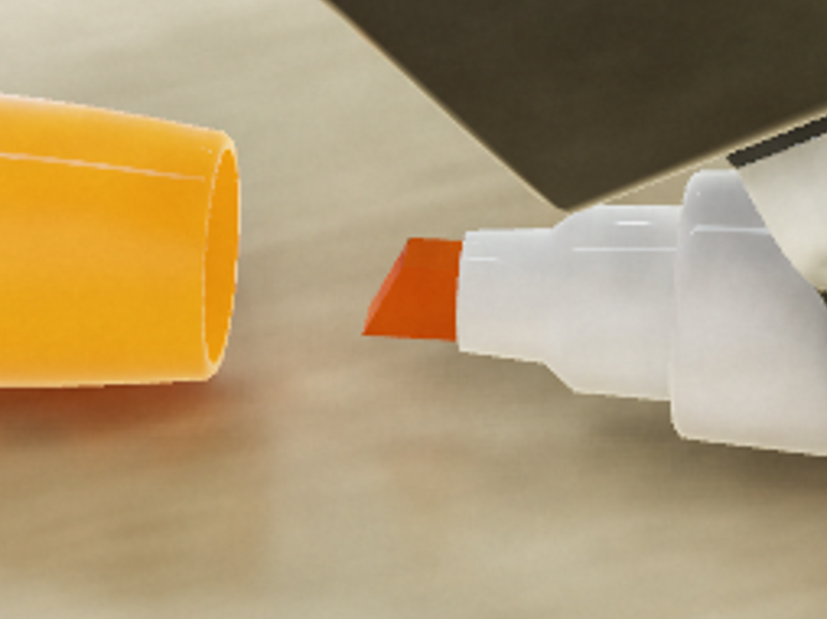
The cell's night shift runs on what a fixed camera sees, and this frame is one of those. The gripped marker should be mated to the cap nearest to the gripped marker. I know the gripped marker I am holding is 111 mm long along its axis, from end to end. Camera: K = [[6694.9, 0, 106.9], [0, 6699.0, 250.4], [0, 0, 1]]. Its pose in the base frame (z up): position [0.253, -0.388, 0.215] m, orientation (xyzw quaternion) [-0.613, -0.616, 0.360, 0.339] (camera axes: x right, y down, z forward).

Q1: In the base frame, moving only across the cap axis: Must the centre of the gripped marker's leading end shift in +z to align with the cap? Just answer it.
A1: Yes
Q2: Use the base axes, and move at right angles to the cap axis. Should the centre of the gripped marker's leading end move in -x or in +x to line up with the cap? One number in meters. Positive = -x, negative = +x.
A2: -0.0004
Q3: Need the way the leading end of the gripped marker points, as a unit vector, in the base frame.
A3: [-0.15, -0.99, -0.01]
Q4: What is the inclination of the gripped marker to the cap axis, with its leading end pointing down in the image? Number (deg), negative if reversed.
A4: 1
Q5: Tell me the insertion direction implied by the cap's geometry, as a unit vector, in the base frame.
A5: [-0.16, -0.99, 0.00]
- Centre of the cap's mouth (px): [220, 256]
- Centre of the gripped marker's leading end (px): [365, 299]
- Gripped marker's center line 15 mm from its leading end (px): [614, 314]
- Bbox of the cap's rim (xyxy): [202, 150, 237, 362]
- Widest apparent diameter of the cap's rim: 213 px
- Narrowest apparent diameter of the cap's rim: 32 px
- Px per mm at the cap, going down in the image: 16.7
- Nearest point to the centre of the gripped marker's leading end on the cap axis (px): [364, 266]
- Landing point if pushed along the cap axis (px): [222, 289]
